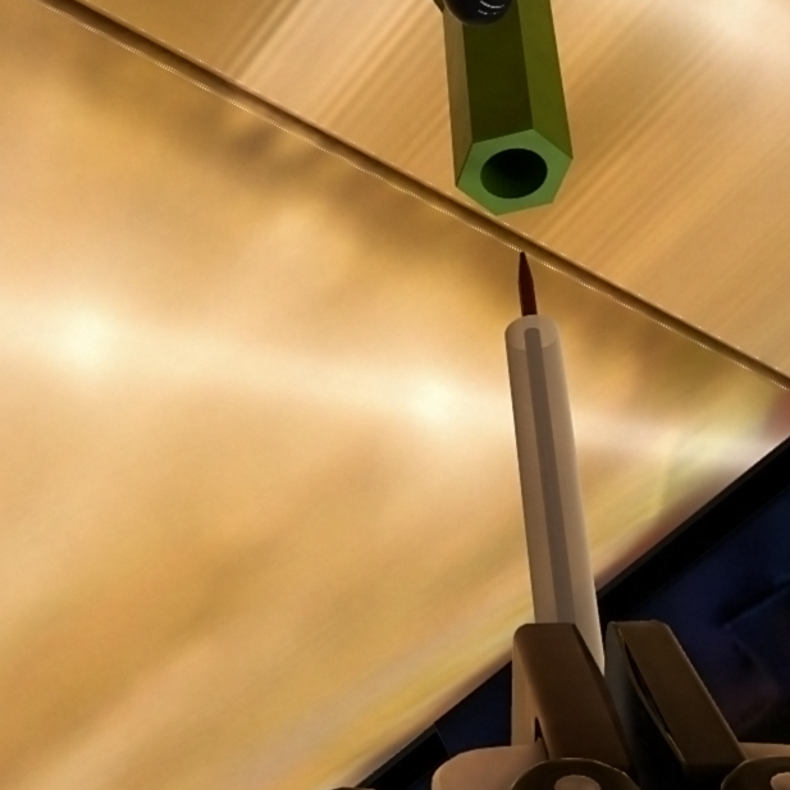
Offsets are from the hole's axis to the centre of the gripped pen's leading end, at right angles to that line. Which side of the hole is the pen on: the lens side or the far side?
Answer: the far side
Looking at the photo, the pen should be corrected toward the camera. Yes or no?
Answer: Yes
